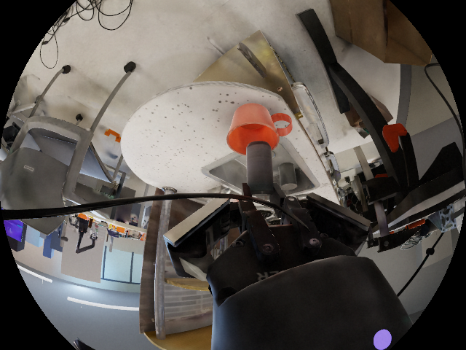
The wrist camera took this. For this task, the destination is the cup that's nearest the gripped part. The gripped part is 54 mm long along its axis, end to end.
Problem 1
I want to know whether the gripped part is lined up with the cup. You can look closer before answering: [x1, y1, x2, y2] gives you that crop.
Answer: [180, 110, 310, 240]
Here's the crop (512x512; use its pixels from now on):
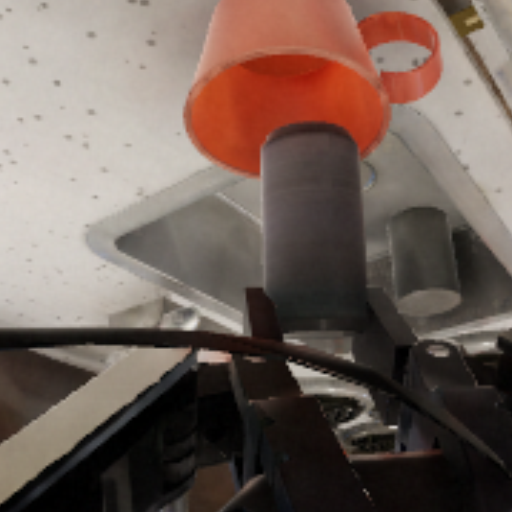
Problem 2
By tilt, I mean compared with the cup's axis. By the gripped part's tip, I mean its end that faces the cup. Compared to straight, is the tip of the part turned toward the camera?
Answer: Yes
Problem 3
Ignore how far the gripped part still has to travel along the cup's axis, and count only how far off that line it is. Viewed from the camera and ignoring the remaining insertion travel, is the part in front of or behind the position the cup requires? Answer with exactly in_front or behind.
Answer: behind
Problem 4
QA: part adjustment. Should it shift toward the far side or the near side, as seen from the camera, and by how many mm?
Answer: Near side, 2.3 mm
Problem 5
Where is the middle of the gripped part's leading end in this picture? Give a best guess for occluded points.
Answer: [308, 138]
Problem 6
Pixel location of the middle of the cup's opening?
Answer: [287, 124]
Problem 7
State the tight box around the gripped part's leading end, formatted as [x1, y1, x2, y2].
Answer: [264, 120, 352, 155]
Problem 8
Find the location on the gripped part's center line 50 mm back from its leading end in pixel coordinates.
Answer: [316, 319]
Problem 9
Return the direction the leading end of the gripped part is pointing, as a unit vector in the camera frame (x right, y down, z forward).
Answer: [0.00, -0.98, 0.22]
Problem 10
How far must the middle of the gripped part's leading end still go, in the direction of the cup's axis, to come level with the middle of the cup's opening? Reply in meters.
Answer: 0.0037 m
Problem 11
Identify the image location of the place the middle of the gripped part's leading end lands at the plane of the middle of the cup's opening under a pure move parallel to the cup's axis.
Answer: [308, 128]
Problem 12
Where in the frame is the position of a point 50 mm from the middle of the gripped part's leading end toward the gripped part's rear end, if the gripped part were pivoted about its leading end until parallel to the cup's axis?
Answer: [317, 305]
